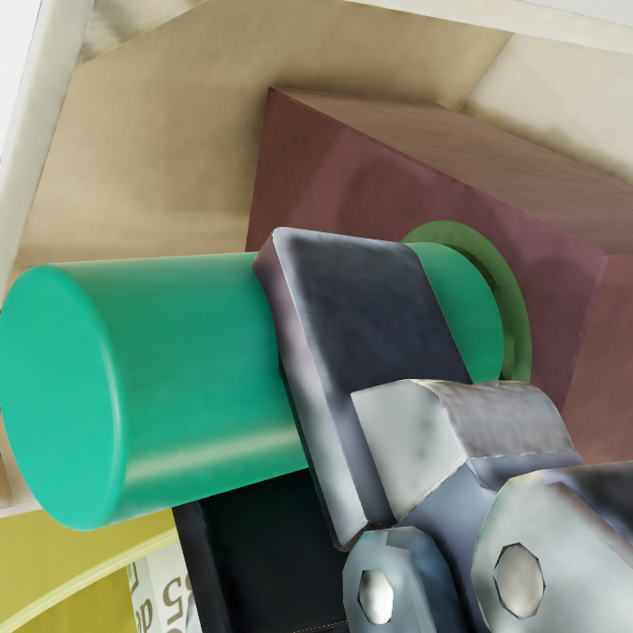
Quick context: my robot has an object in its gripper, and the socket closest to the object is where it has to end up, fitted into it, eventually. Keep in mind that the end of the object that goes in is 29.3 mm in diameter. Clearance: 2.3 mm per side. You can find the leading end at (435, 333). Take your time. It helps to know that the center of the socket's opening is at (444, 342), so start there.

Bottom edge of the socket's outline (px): (457, 440)
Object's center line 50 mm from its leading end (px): (141, 392)
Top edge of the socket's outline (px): (431, 244)
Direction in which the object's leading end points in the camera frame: [0.66, -0.12, 0.74]
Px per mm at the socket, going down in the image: 5.8
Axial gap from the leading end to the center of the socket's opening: 9.7 mm
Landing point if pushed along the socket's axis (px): (480, 328)
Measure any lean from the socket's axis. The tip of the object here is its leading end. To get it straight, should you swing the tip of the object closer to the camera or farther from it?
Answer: closer
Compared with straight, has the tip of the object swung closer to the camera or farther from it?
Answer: farther
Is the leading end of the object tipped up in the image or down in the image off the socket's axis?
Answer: Up
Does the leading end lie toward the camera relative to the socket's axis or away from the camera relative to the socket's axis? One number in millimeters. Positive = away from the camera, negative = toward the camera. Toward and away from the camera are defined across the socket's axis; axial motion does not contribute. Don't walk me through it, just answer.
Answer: -9.4
